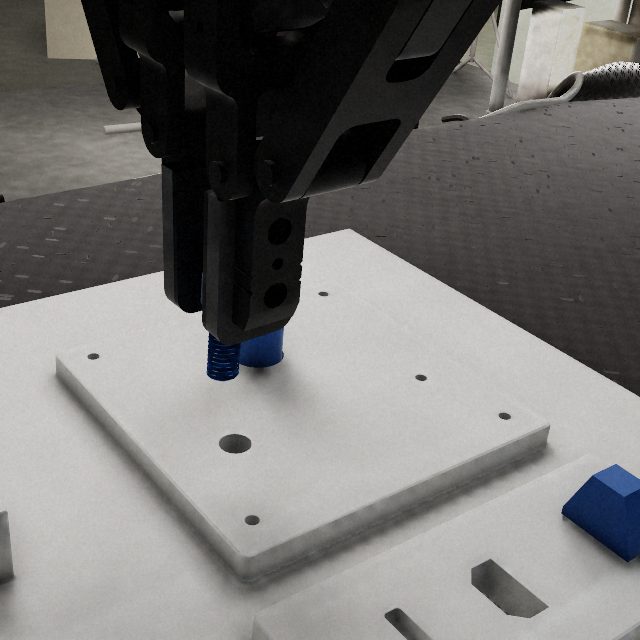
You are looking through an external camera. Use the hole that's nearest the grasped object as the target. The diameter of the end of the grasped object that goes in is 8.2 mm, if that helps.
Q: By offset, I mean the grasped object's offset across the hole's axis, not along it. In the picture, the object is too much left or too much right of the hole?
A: Too much left
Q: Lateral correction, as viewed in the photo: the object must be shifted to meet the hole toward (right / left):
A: Right
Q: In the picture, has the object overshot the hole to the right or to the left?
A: It has overshot to the left.
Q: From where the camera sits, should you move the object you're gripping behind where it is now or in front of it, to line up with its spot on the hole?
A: Behind
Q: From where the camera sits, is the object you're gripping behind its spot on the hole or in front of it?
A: In front
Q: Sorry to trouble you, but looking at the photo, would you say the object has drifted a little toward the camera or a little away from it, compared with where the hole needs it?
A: toward
